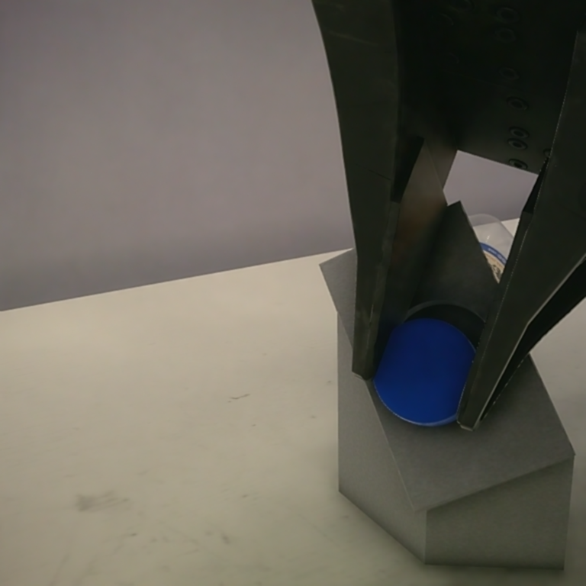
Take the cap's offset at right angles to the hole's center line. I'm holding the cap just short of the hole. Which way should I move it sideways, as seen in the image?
Right.
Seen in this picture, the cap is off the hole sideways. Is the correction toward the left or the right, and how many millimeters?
Toward the right, 3 mm
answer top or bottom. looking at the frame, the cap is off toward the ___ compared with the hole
bottom
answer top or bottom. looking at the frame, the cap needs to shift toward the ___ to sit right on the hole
top
